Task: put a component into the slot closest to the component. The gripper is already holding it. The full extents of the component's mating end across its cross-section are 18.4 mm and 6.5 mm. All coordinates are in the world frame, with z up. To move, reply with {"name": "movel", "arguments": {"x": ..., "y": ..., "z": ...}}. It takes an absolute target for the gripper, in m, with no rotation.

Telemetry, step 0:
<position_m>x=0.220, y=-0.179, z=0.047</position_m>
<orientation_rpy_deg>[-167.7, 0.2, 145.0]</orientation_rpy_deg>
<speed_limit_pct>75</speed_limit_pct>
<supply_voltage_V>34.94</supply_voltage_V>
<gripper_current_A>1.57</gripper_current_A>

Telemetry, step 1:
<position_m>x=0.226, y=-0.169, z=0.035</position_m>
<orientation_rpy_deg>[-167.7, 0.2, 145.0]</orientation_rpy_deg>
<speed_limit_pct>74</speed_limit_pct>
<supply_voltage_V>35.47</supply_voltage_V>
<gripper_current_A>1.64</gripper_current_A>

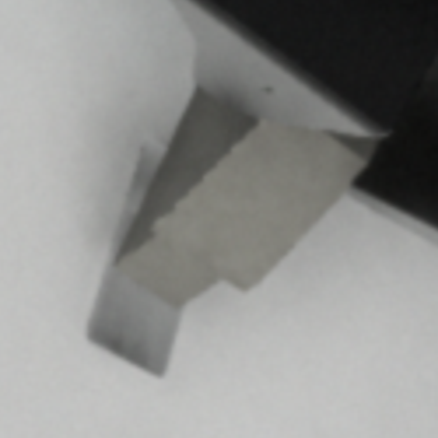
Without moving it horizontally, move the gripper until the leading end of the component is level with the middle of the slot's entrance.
{"name": "movel", "arguments": {"x": 0.226, "y": -0.169, "z": 0.031}}

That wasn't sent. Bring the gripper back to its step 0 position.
{"name": "movel", "arguments": {"x": 0.220, "y": -0.179, "z": 0.047}}

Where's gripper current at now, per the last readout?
1.64 A
